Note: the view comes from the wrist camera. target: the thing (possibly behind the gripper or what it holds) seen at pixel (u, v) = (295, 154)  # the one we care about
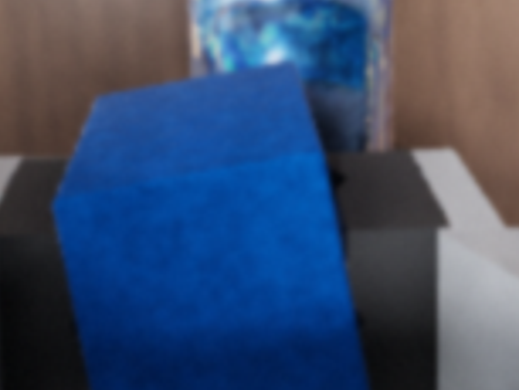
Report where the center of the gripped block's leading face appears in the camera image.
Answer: [213, 173]
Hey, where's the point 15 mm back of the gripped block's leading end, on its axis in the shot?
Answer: [213, 246]
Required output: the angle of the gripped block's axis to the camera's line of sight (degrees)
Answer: 27
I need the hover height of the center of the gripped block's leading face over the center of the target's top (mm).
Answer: 7.9
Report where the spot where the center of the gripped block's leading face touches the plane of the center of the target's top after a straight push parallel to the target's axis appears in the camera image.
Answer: [217, 140]
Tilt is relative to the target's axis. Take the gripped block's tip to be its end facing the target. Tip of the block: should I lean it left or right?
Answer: Right.
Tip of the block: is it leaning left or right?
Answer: Left.
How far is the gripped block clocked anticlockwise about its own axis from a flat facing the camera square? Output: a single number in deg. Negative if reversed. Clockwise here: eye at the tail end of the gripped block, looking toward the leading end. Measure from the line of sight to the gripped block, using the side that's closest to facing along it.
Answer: 11
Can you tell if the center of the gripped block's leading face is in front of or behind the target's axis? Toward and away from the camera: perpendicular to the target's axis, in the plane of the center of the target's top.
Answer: In front
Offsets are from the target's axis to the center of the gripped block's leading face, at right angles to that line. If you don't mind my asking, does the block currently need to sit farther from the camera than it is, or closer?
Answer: farther
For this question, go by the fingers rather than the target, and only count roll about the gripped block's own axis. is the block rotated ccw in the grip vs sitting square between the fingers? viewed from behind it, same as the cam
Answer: yes
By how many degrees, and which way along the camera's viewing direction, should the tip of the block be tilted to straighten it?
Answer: 4° toward the camera
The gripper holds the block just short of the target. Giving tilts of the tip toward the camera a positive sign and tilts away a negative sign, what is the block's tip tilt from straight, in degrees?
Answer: -4°
